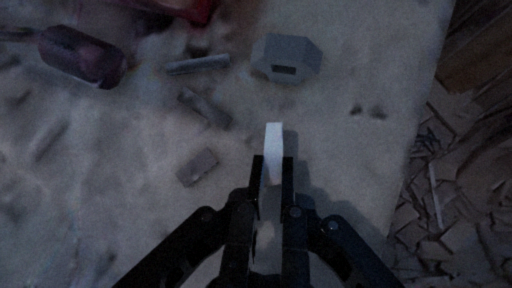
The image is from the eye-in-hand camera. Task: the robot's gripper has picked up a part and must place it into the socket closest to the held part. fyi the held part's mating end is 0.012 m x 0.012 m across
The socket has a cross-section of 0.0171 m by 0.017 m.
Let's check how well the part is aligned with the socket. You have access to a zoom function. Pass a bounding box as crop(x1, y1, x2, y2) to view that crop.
crop(190, 40, 360, 210)
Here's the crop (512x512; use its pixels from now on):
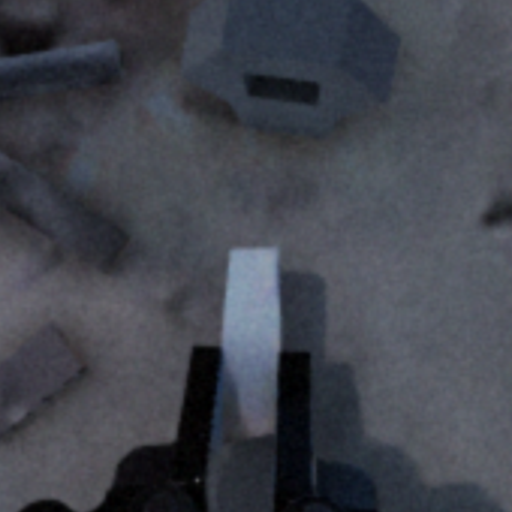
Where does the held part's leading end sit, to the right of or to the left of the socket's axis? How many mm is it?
0.3 mm right
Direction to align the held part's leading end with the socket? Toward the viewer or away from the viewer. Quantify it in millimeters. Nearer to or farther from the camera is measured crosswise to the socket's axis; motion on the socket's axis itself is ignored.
Can't tell exactly from this view: somewhere between 3.0 mm toward and 7.0 mm away. I'd look again from closer, or from another side.
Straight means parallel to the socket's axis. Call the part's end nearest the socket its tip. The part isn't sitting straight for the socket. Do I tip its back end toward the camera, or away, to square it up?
Toward
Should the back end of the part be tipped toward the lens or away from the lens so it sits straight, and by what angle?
Toward the lens, 6°
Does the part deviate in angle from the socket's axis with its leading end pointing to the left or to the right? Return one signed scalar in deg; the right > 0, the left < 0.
-8
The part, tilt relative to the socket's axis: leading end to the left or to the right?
Left
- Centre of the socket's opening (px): x=281, y=89
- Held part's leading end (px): x=255, y=245
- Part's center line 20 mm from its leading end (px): x=252, y=333
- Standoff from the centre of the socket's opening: 35.9 mm
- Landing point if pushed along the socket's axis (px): x=283, y=87
